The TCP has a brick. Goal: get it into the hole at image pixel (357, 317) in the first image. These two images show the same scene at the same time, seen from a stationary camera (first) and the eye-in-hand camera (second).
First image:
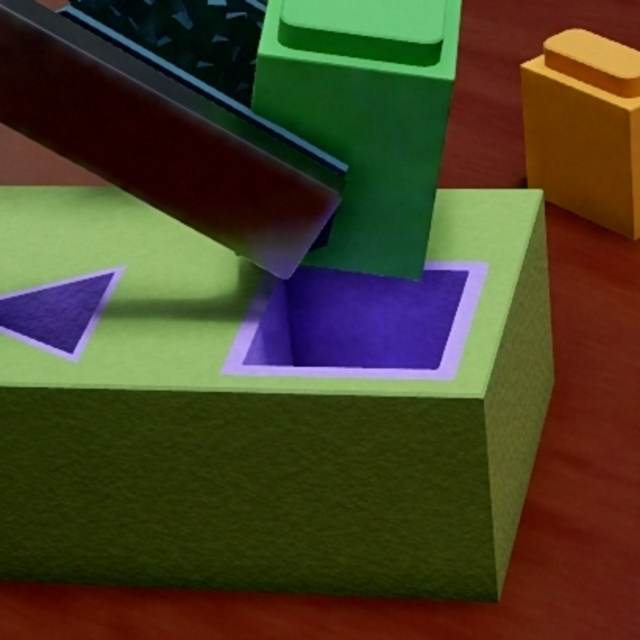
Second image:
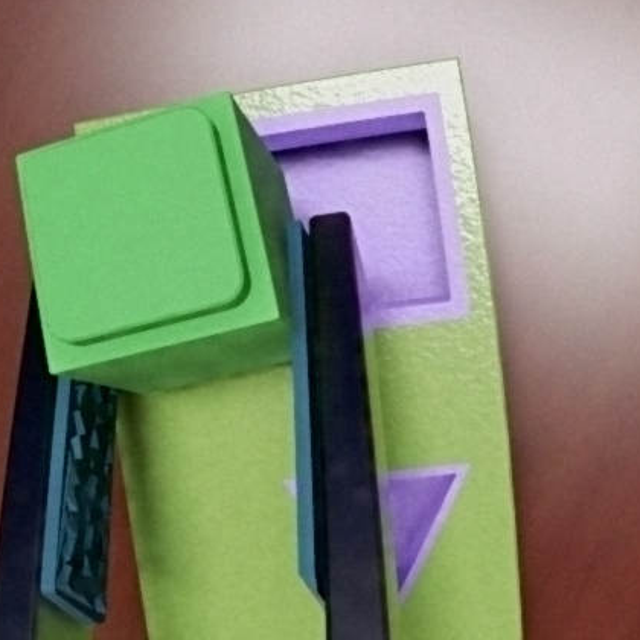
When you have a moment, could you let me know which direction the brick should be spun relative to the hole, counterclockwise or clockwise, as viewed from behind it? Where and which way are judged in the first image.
Clockwise
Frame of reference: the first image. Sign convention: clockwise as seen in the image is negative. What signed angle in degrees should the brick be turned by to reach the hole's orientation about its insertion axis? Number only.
-7
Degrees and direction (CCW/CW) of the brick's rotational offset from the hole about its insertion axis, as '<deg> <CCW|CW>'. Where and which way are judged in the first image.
7 CCW
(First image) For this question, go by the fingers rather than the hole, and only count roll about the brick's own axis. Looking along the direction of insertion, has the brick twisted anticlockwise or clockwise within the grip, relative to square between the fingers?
anticlockwise
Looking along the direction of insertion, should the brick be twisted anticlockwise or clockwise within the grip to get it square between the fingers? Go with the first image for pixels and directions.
clockwise
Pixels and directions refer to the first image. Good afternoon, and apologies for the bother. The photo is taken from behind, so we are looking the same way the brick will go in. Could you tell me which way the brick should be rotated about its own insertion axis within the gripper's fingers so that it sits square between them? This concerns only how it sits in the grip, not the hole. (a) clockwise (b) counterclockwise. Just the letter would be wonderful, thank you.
a
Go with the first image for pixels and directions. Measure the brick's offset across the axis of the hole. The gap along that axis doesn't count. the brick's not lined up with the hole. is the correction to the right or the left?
to the right
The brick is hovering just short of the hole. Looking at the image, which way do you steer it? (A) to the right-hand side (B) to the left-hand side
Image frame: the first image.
A
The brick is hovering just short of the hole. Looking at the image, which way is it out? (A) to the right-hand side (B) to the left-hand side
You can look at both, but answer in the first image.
B
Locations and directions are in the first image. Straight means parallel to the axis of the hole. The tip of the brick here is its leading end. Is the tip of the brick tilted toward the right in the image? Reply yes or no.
no
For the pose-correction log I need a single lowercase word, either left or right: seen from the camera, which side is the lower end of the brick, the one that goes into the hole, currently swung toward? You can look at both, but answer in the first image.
left
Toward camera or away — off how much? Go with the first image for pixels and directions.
23.9 mm away from the camera.
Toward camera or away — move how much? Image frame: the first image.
23.9 mm toward the camera.
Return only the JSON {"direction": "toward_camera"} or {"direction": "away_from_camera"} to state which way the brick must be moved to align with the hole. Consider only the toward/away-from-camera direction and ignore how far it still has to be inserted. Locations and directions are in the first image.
{"direction": "toward_camera"}
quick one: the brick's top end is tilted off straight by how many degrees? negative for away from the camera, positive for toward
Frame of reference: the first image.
+4°
